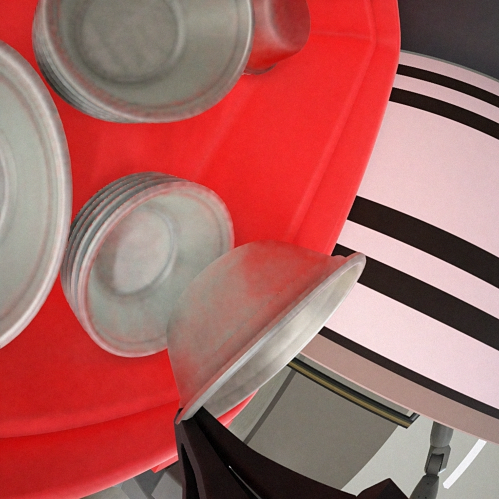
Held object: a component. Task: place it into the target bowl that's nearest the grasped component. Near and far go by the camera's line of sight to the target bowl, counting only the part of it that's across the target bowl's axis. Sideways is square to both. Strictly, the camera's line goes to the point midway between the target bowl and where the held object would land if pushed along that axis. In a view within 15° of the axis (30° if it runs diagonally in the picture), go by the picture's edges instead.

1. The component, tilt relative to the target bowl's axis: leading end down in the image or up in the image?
Up
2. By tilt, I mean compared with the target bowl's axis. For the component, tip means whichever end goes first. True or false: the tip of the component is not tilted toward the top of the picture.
False
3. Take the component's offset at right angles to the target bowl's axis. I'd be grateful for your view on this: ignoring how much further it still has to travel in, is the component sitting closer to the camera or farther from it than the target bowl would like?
farther
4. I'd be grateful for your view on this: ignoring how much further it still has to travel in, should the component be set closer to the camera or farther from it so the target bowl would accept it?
closer
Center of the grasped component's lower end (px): (226, 294)
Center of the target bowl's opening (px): (172, 280)
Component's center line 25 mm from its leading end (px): (250, 321)
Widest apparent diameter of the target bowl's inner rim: 177 px
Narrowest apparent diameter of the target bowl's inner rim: 123 px
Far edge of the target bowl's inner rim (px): (210, 304)
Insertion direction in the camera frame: [-0.78, -0.38, 0.49]
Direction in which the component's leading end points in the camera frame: [-0.65, -0.59, 0.48]
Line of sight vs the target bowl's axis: 49°
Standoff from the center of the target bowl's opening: 44.2 mm
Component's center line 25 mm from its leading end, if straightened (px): (255, 313)
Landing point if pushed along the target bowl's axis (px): (183, 267)
